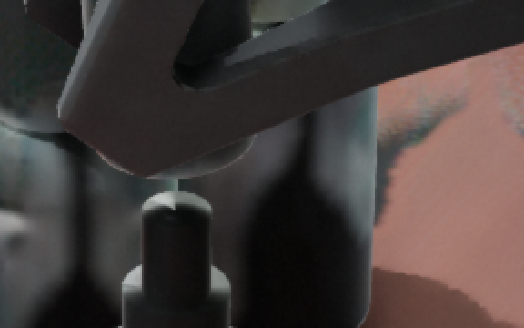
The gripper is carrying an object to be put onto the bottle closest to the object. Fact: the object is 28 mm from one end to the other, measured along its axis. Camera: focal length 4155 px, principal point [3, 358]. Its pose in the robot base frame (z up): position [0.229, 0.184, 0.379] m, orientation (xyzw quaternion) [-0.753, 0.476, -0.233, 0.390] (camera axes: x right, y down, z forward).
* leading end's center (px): [174, 136]
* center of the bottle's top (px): [176, 211]
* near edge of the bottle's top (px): [176, 231]
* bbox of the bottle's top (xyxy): [140, 191, 212, 231]
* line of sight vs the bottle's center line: 56 deg
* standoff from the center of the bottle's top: 11.6 mm
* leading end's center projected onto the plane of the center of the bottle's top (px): [174, 212]
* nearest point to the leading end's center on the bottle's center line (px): [176, 134]
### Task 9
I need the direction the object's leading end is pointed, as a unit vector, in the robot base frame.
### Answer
[0.02, -0.05, -1.00]
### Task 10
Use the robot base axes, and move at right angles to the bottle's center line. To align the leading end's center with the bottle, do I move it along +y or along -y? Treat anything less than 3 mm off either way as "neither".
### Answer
neither
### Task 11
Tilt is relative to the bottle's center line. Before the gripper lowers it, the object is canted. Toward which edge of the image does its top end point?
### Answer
Left
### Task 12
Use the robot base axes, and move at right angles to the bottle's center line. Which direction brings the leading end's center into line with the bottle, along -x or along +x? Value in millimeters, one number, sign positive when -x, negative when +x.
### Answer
-0.4
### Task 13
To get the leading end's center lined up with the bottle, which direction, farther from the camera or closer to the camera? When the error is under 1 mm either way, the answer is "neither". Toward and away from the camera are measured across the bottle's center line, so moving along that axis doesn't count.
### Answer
neither
